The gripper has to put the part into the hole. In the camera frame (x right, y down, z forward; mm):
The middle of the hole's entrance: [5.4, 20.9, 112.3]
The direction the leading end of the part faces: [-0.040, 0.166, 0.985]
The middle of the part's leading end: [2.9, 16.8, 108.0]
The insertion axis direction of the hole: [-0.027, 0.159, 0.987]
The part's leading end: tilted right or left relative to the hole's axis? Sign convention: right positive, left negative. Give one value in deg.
-1

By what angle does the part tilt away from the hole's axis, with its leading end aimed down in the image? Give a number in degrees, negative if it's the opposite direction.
0

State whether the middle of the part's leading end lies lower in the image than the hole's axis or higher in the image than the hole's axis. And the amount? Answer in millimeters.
3.3 mm higher

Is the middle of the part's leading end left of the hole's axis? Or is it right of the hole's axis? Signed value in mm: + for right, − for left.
-2.6
